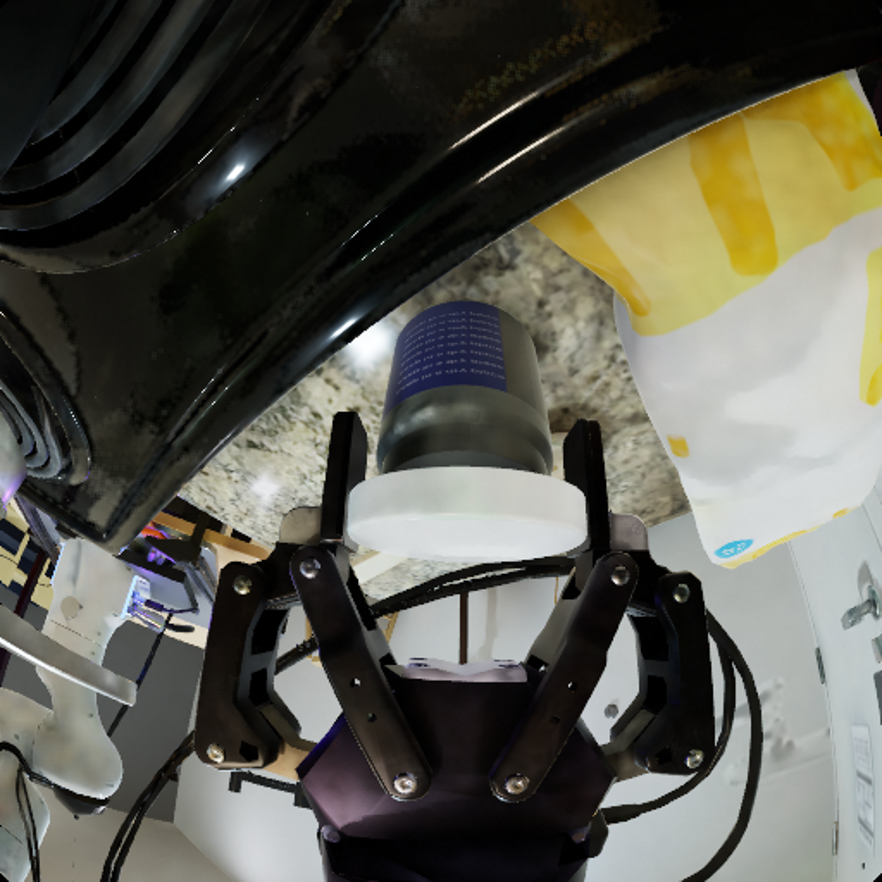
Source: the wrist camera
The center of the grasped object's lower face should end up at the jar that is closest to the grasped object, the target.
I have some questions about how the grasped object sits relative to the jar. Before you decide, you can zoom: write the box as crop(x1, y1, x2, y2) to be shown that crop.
crop(220, 230, 610, 620)
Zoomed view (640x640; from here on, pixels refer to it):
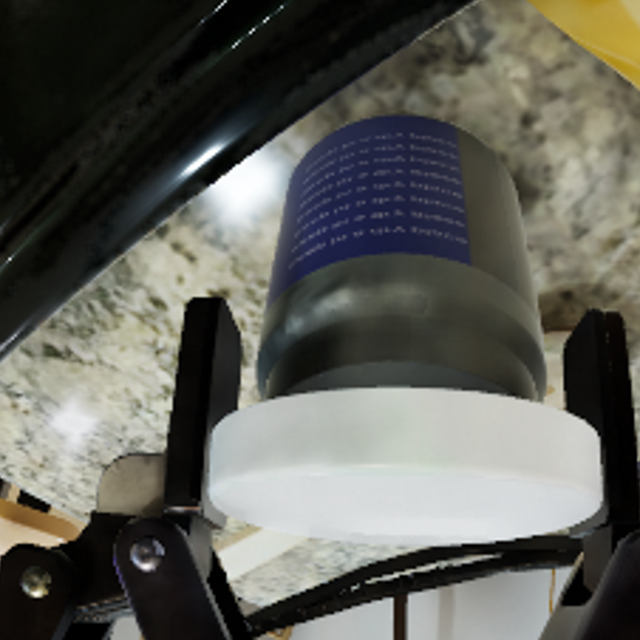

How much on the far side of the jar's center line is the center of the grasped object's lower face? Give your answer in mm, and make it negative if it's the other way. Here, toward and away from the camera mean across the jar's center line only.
-20

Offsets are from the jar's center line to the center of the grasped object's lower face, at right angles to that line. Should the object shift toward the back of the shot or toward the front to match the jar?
Toward the back

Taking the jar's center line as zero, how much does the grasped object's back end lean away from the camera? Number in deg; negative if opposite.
+16.6

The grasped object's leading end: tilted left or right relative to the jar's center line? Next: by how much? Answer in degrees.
Left, 0.7°

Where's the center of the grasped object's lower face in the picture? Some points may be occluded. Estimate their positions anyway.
(405, 454)

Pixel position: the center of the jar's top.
(400, 453)

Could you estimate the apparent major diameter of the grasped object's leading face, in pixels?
387 px

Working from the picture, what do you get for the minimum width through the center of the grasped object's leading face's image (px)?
110 px

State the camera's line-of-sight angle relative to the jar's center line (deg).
57.9°

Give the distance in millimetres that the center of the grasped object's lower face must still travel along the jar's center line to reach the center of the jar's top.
12 mm

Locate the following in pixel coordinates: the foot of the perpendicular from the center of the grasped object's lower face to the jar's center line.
(398, 507)

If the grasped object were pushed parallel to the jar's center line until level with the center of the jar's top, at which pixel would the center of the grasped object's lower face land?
(407, 395)

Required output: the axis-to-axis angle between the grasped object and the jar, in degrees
16.6°
